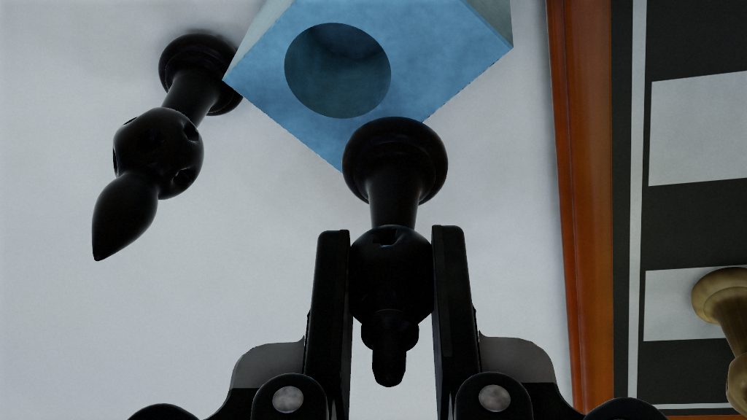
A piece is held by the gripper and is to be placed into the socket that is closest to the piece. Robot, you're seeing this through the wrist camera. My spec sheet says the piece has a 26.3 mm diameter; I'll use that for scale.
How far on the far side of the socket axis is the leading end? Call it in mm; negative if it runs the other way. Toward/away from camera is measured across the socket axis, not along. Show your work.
Leading end at [395, 157], socket at [337, 72]
Gap along the axis ≈ 19.6 mm
Pushed straight in, it lands at [401, 114]
Its miss has a component of 27.4 px to the far side
Scale that way ≈ 3.23 px/mm
Offset = 27.4 / 3.23 = 8.5 mm
Answer: +8.5

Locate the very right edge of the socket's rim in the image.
[390, 84]

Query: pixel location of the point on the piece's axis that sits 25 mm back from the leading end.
[393, 224]

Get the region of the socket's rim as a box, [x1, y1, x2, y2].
[284, 22, 391, 118]

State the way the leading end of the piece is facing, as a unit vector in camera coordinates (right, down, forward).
[0.04, -0.65, 0.76]

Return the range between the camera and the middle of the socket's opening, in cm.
19.3 cm
